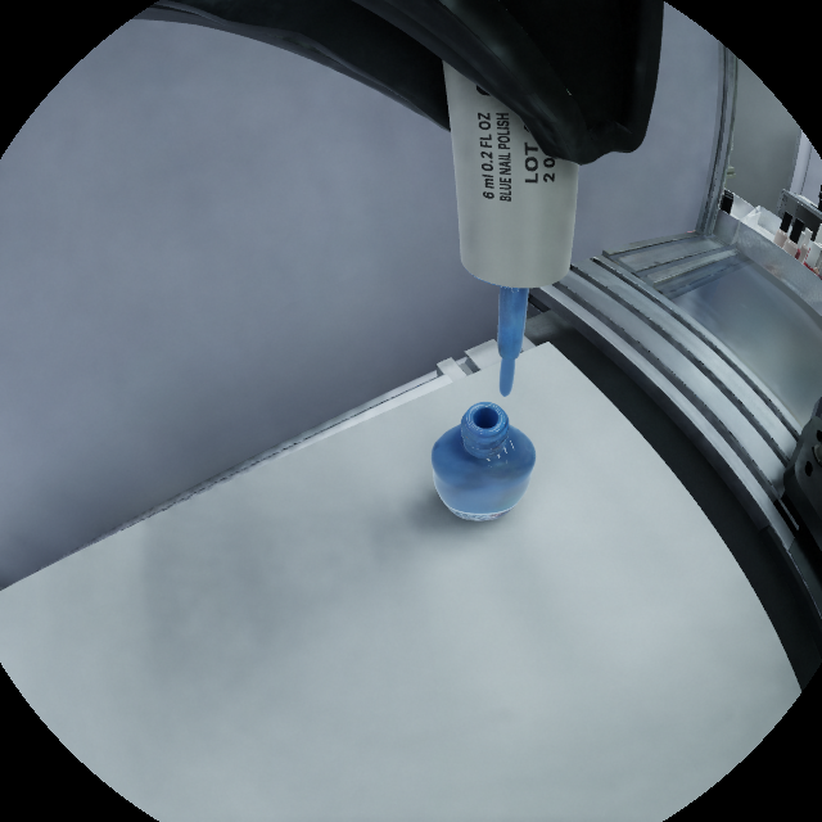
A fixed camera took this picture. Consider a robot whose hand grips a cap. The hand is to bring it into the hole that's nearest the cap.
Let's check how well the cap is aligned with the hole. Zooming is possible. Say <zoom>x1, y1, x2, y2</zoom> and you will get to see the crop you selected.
<zoom>430, 280, 620, 470</zoom>
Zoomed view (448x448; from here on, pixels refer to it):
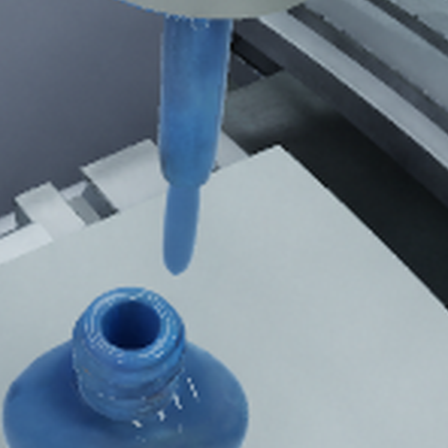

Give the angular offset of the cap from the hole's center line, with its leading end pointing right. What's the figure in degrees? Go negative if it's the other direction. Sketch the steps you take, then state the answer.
Leading end at [175, 269]
20 mm back along its center line: [191, 111]
If it were straight, that would be at [189, 104]
The difference has a component of 1.9 px right
At about 12.92 px/mm, that's 1.9 / 12.92 = 0.1 mm
Its rear end leans asin(0.1 / 20) = 0° that way
=> 0

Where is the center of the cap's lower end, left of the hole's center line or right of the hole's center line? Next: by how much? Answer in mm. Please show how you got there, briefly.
Leading end at [175, 269], hole at [130, 324]
Gap along the axis ≈ 10.2 mm
Pushed straight in, it lands at [169, 330]
Its miss has a component of 39.0 px right
Scale that way ≈ 9.33 px/mm
Offset = 39.0 / 9.33 = 4.2 mm
=> right, 4.2 mm

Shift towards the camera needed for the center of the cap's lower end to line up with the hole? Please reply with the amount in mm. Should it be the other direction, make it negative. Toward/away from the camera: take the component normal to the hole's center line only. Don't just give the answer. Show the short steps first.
Leading end at [175, 269], hole at [130, 324]
Gap along the axis ≈ 10.2 mm
Pushed straight in, it lands at [169, 330]
Its miss has a component of 3.4 px towards the camera
Scale that way ≈ 7.7 px/mm
Offset = 3.4 / 7.7 = 0.4 mm
=> -0.4

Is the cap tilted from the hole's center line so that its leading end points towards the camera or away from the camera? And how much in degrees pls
away, 2°

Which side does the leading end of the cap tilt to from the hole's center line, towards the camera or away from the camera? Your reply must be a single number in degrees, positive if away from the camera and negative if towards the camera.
2

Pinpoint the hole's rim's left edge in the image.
[101, 322]

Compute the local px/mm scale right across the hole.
9.3

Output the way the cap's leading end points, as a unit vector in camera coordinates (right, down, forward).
[0.16, 0.56, 0.81]

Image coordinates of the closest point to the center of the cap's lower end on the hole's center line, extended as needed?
[132, 263]
